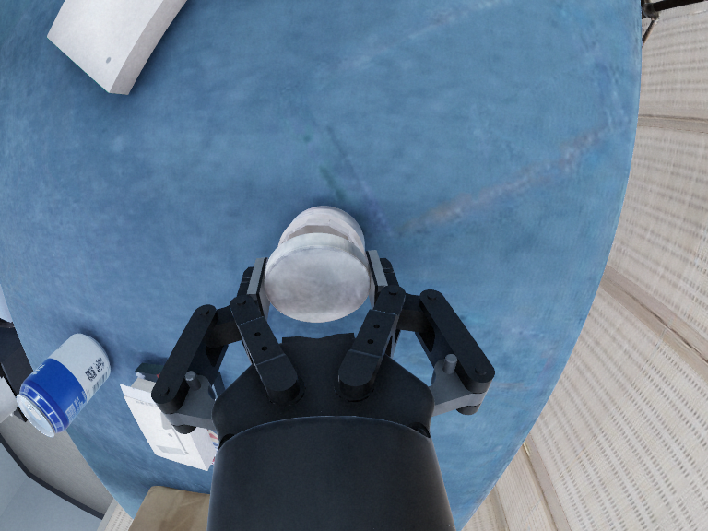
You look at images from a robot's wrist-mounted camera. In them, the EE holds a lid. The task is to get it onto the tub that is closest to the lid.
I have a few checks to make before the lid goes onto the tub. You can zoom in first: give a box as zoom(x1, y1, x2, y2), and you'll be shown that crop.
zoom(250, 160, 420, 330)
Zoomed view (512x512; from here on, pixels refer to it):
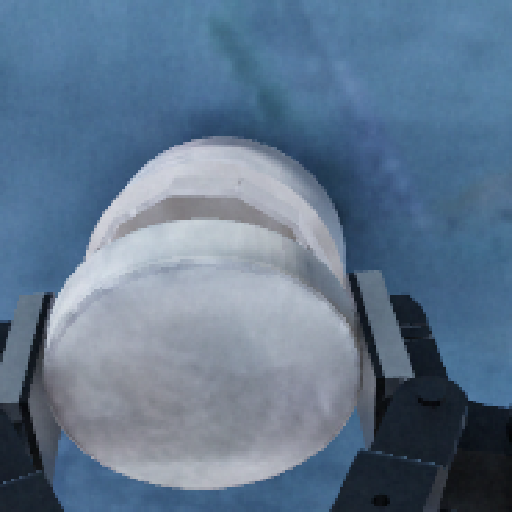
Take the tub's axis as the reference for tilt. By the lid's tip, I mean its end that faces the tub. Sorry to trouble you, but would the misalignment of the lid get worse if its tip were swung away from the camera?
No
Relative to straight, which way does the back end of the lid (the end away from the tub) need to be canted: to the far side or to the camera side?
Camera side
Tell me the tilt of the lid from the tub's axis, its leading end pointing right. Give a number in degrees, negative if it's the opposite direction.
-14
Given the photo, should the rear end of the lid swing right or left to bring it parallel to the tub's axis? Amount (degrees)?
Left, 14 deg
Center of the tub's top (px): [205, 309]
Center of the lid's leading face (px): [202, 342]
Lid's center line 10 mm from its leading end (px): [203, 379]
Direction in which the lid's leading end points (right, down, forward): [-0.10, -0.66, 0.75]
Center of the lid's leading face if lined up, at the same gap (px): [194, 340]
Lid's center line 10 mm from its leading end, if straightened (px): [194, 364]
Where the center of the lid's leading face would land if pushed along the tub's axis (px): [212, 311]
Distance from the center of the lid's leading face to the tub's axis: 1.5 mm
